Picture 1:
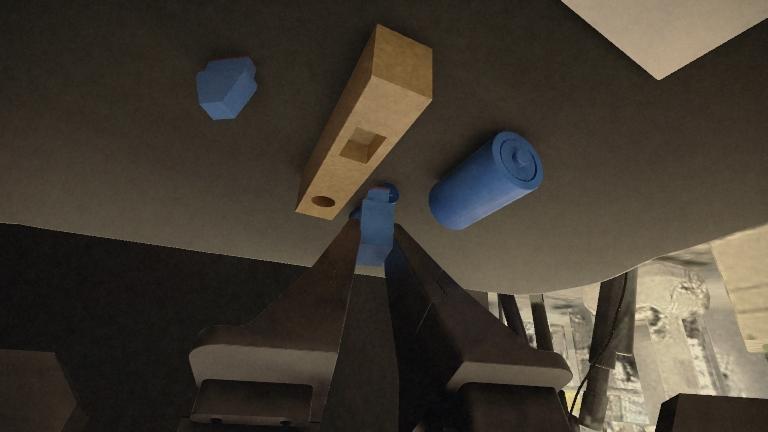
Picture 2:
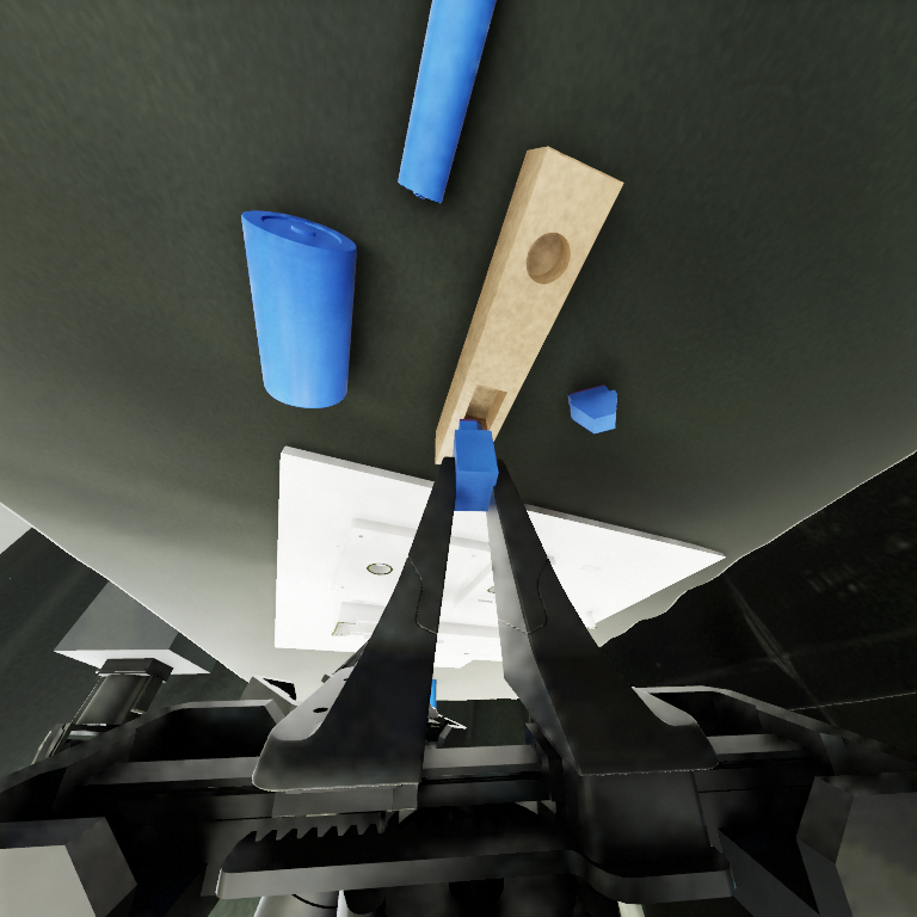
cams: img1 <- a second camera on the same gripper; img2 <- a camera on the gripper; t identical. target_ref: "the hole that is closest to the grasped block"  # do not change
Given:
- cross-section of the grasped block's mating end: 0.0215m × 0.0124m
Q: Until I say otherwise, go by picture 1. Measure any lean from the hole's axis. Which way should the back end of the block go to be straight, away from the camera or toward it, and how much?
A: Away from the camera, 3 degrees.
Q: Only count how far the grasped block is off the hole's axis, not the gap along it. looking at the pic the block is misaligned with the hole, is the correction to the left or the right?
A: to the left
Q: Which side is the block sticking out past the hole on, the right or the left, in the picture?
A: right
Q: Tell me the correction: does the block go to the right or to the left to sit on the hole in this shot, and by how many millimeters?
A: To the left, 8 millimeters
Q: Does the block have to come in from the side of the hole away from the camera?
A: Yes
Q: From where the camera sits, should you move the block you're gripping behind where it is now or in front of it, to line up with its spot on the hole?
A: In front
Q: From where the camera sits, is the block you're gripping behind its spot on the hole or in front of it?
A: Behind
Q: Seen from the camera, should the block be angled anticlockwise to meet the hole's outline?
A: No
